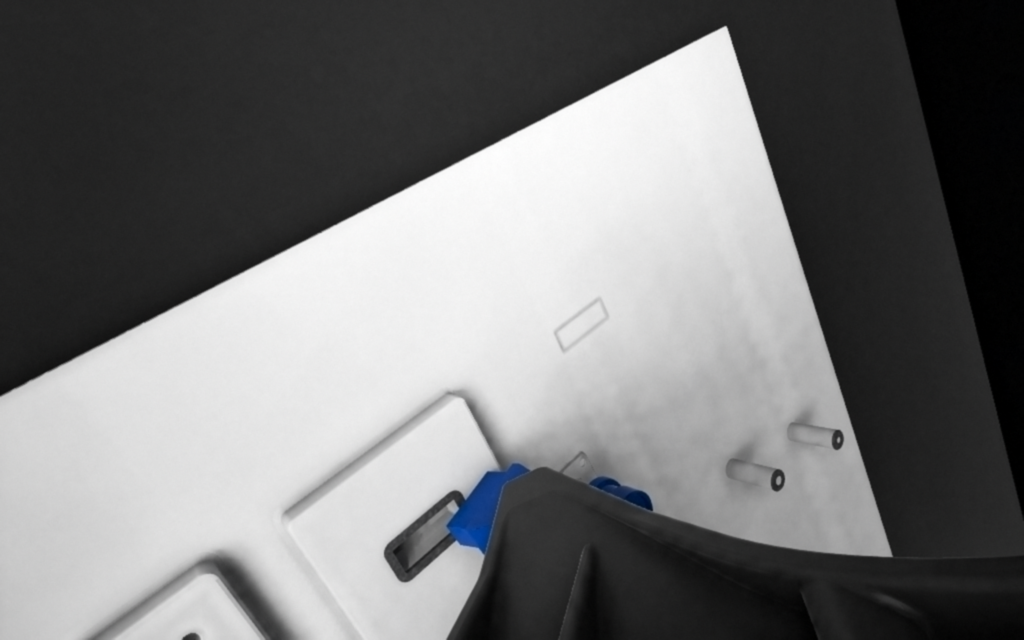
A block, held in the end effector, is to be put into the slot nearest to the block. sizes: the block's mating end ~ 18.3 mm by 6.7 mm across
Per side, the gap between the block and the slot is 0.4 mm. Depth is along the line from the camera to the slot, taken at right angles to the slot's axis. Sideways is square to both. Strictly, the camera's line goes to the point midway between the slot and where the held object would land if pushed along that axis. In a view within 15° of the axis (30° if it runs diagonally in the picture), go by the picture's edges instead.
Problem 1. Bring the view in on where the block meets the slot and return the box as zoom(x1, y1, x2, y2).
zoom(330, 370, 560, 600)
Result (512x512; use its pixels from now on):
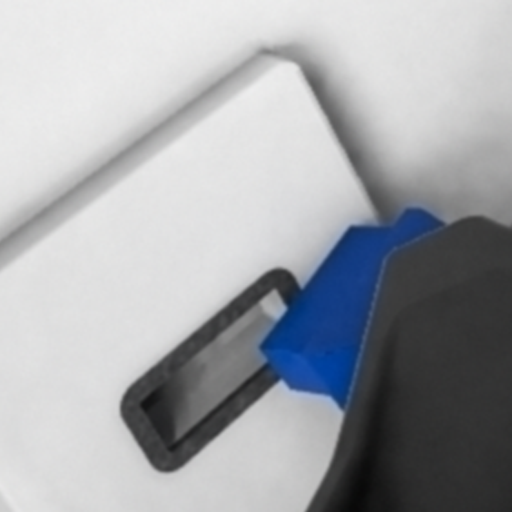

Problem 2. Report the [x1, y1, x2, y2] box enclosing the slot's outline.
[137, 285, 306, 454]

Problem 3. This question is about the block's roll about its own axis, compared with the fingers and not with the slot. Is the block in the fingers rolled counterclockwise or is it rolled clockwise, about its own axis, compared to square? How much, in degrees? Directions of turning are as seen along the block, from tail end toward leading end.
Clockwise, 9°

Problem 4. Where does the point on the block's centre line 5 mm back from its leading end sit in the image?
(350, 307)

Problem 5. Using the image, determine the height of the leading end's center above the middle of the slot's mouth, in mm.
3 mm

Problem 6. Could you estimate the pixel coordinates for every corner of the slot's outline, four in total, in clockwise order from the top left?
(137, 402), (277, 285), (306, 335), (170, 454)

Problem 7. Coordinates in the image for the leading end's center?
(321, 305)

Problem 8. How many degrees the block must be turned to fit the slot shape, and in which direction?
5° clockwise

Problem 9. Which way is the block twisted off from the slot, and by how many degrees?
Counterclockwise, 5°

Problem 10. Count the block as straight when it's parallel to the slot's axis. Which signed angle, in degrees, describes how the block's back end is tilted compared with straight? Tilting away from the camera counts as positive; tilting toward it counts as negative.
+2°

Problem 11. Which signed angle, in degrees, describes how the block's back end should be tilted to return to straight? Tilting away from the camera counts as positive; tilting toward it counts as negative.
-2°

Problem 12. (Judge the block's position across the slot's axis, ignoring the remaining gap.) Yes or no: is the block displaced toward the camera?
No

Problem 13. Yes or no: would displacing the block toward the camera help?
Yes

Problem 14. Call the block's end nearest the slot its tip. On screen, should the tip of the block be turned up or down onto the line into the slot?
up

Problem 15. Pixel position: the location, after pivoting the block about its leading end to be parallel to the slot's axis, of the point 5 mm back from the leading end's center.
(344, 317)

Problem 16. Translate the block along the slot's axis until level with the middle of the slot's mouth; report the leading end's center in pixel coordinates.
(308, 298)
